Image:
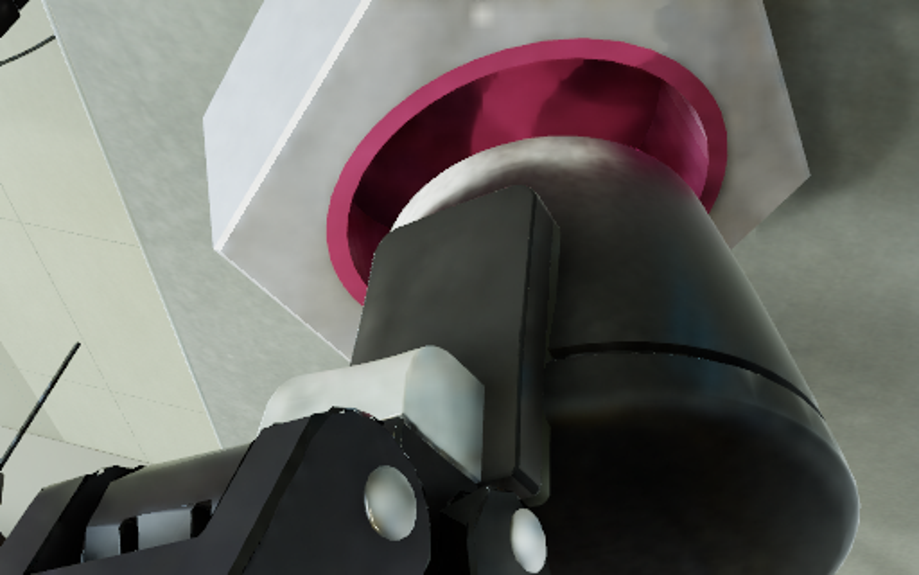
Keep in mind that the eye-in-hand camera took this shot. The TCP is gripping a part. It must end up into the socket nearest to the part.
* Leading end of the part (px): [545, 268]
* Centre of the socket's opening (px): [531, 212]
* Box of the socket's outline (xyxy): [347, 59, 707, 329]
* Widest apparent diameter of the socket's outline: 375 px
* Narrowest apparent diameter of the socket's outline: 250 px
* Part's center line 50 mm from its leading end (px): [598, 563]
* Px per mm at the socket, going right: 6.4
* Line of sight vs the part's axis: 44°
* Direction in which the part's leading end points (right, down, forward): [-0.06, -0.70, 0.72]
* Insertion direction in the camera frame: [-0.22, -0.75, 0.62]
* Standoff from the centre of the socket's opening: 0.009 m
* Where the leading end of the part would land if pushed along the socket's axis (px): [530, 228]
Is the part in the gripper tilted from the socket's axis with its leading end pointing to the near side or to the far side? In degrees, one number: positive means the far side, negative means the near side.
9
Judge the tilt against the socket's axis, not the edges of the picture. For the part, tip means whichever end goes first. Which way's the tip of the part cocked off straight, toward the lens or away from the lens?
Away
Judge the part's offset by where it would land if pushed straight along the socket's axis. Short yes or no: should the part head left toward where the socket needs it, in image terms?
No
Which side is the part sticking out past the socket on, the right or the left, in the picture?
left
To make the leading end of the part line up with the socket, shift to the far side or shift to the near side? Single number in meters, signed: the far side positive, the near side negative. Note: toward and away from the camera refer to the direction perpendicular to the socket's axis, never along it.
-0.004
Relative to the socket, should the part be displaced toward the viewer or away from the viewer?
Toward the viewer
